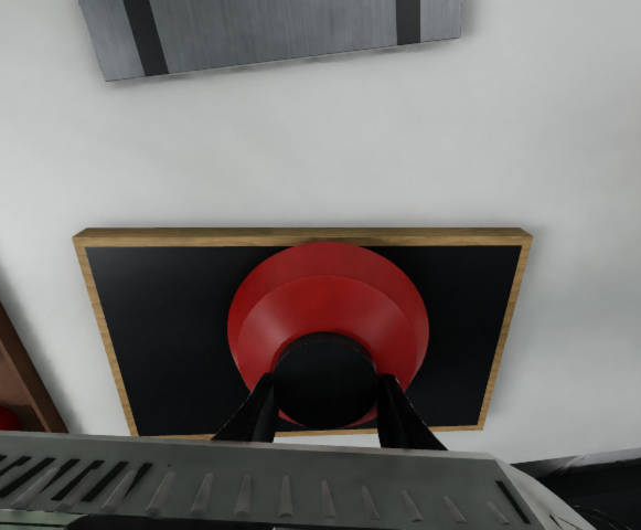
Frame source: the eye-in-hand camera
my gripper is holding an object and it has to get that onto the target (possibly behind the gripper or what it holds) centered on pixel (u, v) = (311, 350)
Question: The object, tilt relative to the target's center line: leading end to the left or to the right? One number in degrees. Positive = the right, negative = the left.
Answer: +4

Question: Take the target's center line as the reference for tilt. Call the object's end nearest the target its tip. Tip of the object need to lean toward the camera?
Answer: Yes

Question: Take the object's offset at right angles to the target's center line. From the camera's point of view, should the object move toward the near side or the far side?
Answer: Toward the far side.

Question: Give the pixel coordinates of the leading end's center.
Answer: (327, 337)

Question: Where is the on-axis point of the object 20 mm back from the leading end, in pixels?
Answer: (326, 360)

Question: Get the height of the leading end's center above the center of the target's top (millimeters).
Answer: 13.1

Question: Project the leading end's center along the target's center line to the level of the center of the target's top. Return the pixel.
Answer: (326, 323)
